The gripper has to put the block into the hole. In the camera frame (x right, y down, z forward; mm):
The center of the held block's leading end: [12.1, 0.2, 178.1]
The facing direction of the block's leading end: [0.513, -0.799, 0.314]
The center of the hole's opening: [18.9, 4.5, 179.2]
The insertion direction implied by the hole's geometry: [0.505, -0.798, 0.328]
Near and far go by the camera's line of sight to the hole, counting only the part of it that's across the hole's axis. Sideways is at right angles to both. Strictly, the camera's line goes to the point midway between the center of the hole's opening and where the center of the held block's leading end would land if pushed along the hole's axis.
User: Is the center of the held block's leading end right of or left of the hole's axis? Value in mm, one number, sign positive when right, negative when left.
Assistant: -7.9
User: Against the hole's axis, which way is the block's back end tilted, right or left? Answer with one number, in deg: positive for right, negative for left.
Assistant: 0
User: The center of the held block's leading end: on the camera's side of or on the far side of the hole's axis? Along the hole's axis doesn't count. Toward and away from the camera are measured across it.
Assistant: camera's side
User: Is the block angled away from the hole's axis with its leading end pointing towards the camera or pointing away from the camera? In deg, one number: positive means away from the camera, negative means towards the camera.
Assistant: -1
